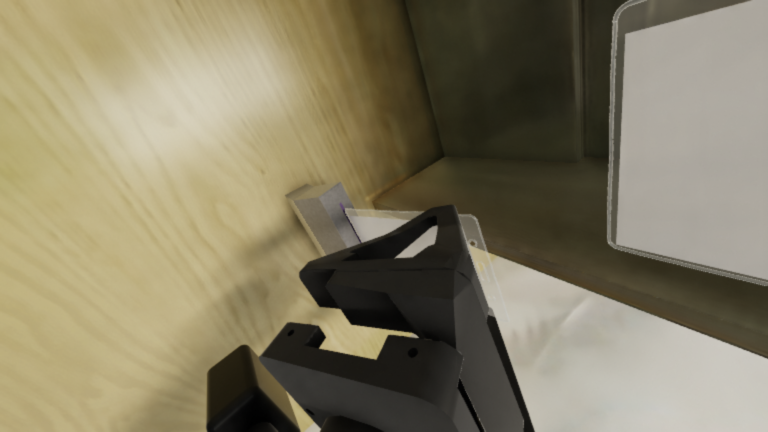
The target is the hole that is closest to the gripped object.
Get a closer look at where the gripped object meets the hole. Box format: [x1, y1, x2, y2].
[300, 80, 590, 370]
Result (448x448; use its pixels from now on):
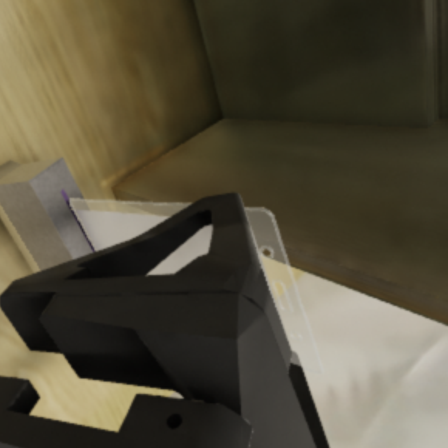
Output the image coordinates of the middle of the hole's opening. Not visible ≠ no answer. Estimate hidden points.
(98, 256)
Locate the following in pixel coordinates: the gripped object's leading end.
(97, 255)
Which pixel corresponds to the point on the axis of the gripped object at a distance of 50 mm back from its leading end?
(159, 268)
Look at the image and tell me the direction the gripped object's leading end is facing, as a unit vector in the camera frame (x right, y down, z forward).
[-0.63, -0.04, 0.77]
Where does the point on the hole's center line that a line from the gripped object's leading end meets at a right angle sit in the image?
(102, 256)
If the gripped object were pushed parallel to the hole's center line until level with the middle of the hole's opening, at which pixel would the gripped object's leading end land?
(93, 255)
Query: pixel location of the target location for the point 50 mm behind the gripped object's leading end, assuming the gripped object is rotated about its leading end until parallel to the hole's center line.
(167, 261)
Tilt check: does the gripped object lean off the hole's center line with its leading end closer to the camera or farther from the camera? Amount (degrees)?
Farther, 6°
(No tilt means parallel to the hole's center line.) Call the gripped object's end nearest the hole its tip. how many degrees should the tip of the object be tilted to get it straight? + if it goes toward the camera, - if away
+6°
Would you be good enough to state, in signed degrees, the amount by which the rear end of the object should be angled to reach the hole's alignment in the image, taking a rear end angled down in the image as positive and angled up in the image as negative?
-4°
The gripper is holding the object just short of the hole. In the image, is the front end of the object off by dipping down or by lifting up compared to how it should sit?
up
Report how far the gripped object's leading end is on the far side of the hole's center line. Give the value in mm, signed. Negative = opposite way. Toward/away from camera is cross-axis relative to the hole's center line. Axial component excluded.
-3.5
